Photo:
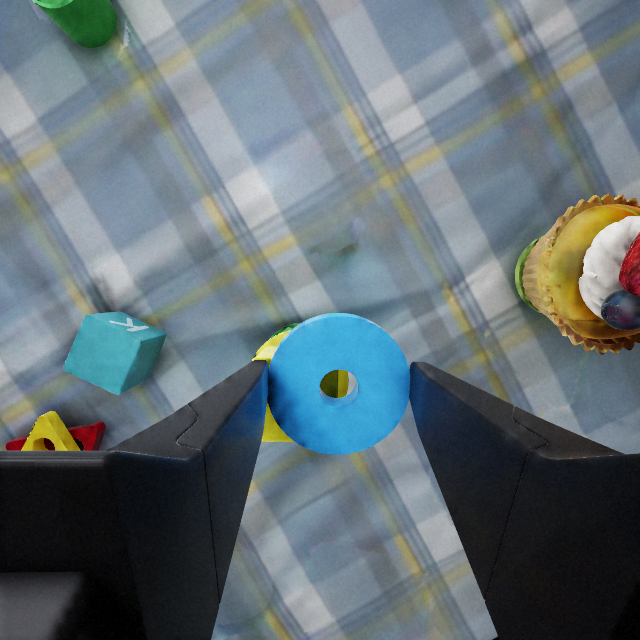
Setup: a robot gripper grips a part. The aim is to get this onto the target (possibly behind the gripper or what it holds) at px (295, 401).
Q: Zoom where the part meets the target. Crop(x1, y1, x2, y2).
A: crop(260, 180, 560, 480)
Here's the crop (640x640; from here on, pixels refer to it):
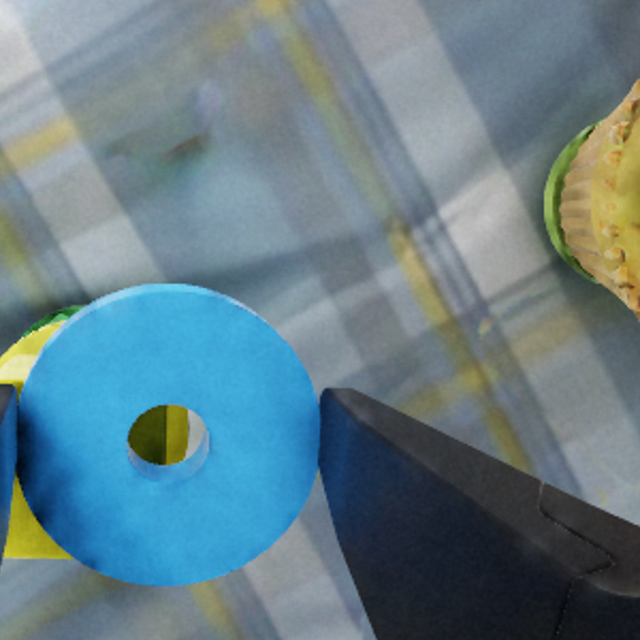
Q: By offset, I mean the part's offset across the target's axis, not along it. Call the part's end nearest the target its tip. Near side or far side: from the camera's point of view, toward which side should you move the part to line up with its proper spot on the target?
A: Far side
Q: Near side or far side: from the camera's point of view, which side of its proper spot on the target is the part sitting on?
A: Near side
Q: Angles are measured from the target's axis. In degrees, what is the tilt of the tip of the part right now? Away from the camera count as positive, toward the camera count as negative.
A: -6°
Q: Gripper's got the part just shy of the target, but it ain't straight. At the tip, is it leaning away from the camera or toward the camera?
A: Toward
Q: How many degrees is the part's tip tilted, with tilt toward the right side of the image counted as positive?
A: -3°
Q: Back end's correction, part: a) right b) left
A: b
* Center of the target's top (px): [74, 473]
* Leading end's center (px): [164, 426]
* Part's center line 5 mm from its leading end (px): [167, 438]
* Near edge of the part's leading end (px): [181, 283]
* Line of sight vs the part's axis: 20°
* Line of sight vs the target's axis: 18°
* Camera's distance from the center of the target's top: 12.9 cm
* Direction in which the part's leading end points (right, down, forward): [-0.03, -0.18, 0.98]
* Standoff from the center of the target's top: 9 mm
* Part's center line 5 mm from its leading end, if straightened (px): [165, 435]
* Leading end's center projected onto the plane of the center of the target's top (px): [162, 413]
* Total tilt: 6°
